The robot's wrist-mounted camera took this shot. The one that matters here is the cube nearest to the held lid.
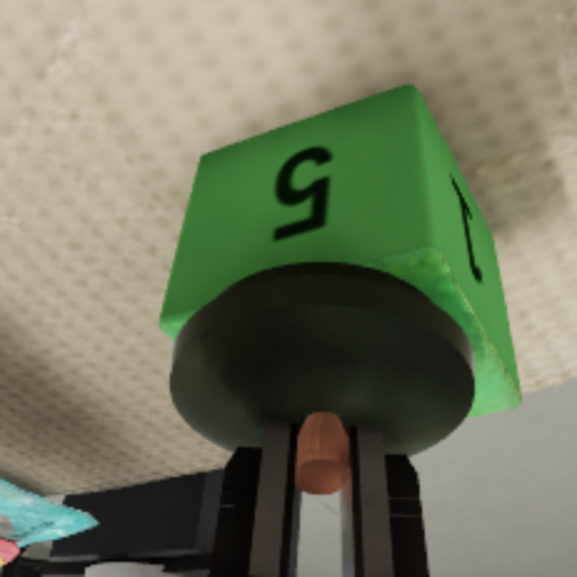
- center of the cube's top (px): (352, 374)
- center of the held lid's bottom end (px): (323, 347)
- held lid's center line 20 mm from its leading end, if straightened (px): (319, 422)
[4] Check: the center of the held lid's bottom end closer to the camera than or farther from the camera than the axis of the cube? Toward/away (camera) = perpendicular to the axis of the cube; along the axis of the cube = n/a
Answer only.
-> closer
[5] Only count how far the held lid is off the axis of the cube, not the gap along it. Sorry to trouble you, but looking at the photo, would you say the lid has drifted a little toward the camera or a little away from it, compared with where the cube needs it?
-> toward
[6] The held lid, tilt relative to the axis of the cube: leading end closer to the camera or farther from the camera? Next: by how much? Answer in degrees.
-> 0°
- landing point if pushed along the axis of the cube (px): (323, 340)
